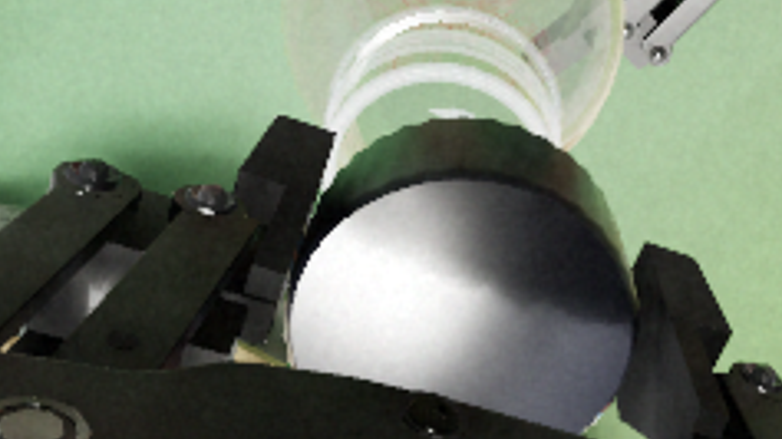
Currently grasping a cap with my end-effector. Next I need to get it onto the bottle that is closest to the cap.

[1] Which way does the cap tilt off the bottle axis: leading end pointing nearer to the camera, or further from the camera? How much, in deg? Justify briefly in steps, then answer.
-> If it were straight, the cap would be seen about 32° from end-on
It's seen about 27° from end-on
Its tail end leans 32 - 27 = 5° nearer to the camera, so its leading end points further from the camera
So: 5 deg further
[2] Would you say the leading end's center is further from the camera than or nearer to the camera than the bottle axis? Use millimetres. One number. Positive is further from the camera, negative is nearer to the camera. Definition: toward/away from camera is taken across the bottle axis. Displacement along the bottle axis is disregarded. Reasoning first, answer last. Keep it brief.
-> Leading end at x=464, y=266, bottle at x=439, y=179
Gap along the axis ≈ 16.5 mm
Pushed straight on, it lands at x=467, y=204
Its miss has a component of 22.9 px further from the camera
Scale that way ≈ 6.29 px/mm
Offset = 22.9 / 6.29 = 3.6 mm
So: 3.6
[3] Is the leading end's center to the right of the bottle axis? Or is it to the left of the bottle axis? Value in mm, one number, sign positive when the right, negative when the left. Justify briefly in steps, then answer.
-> Leading end at x=464, y=266, bottle at x=439, y=179
Gap along the axis ≈ 16.5 mm
Pushed straight on, it lands at x=467, y=204
Its miss has a component of 29.9 px to the right
Scale that way ≈ 7.15 px/mm
Offset = 29.9 / 7.15 = 4.2 mm
So: 4.2
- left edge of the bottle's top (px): x=317, y=170
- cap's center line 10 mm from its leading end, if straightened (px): x=462, y=311
